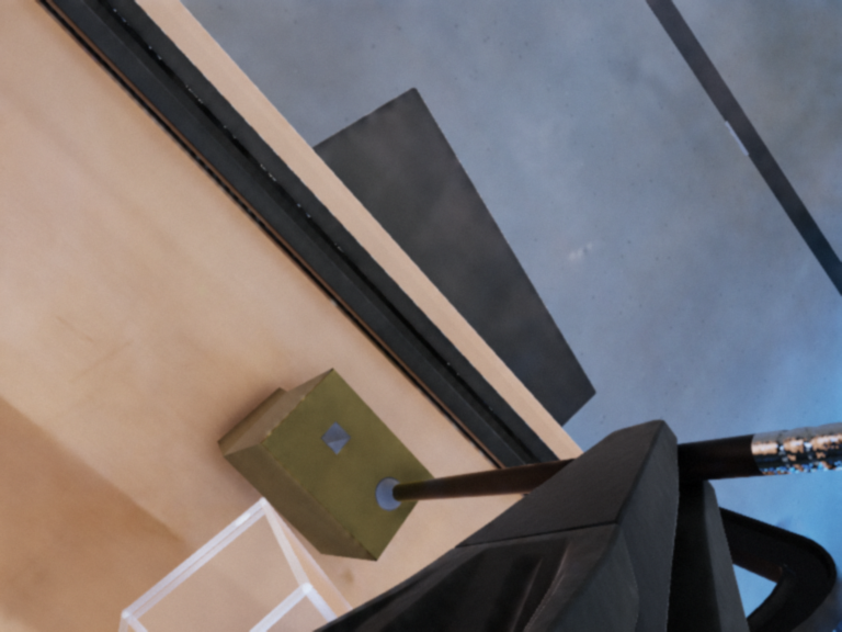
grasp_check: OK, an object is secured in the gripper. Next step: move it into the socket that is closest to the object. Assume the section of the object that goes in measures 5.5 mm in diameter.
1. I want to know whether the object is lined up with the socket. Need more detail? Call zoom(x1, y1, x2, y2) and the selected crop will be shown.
zoom(330, 440, 440, 550)
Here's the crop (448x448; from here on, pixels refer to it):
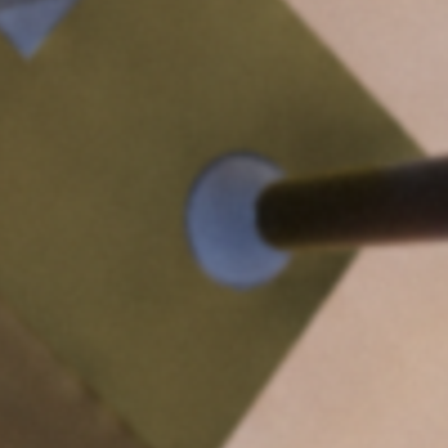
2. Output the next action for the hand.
Shift the object 1.7 mm away from the camera. Then guide it straight in.
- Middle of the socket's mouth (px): (243, 219)
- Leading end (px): (275, 216)
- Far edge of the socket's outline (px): (295, 216)
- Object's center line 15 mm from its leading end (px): (391, 203)
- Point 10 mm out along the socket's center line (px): (312, 215)
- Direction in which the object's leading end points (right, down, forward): [-0.53, 0.30, 0.79]
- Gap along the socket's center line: 7.8 mm
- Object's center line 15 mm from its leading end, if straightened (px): (390, 208)
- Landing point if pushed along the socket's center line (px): (222, 219)
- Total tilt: 1°
